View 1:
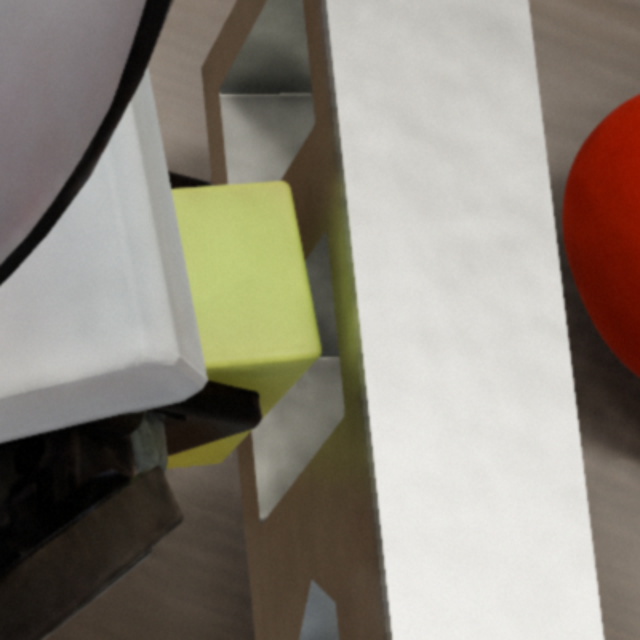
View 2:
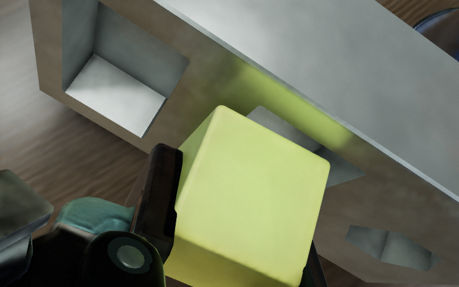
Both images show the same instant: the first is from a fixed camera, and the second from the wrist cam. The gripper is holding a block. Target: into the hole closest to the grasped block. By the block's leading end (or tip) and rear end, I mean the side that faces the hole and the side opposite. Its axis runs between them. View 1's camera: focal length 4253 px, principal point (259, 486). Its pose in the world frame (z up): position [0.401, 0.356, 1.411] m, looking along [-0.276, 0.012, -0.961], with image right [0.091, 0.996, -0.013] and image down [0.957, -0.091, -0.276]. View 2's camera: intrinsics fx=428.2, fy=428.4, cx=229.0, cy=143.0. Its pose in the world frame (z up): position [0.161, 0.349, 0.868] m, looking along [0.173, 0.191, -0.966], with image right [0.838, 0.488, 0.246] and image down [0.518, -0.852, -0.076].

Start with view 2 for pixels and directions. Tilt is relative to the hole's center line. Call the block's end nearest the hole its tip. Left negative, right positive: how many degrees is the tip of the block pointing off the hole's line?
-6.1°

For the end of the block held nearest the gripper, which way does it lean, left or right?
right

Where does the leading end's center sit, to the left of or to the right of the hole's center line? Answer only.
left

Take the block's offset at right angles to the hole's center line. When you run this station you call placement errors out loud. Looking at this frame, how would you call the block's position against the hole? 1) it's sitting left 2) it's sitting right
1

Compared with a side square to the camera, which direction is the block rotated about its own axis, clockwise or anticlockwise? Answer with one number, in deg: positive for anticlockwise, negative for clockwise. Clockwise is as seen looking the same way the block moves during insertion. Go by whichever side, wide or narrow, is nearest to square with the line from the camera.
-15.5

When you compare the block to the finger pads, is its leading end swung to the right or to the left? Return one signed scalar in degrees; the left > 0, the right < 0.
-1.2

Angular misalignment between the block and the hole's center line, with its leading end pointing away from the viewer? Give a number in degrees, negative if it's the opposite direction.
1.3

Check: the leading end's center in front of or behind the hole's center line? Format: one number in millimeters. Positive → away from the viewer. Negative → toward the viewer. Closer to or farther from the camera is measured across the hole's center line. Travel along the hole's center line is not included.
-3.5

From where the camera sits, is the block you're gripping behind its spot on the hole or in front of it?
In front
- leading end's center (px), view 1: (257, 326)
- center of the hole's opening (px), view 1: (292, 382)
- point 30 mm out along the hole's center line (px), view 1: (111, 386)
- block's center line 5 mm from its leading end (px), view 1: (228, 329)
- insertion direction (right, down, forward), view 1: [0.97, -0.02, 0.23]
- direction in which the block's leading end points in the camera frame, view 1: [0.95, -0.10, 0.30]
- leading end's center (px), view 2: (227, 167)
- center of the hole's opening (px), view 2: (260, 169)
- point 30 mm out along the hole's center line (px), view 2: (216, 264)
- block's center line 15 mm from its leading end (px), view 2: (209, 216)
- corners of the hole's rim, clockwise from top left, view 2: (188, 165), (259, 104), (368, 174), (260, 209)
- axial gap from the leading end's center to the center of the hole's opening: 5.3 mm
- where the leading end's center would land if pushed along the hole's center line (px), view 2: (234, 151)
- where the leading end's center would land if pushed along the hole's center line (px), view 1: (288, 326)

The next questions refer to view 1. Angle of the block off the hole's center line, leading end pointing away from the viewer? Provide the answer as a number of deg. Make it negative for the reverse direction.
4.4

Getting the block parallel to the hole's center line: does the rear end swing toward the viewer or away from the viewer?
away
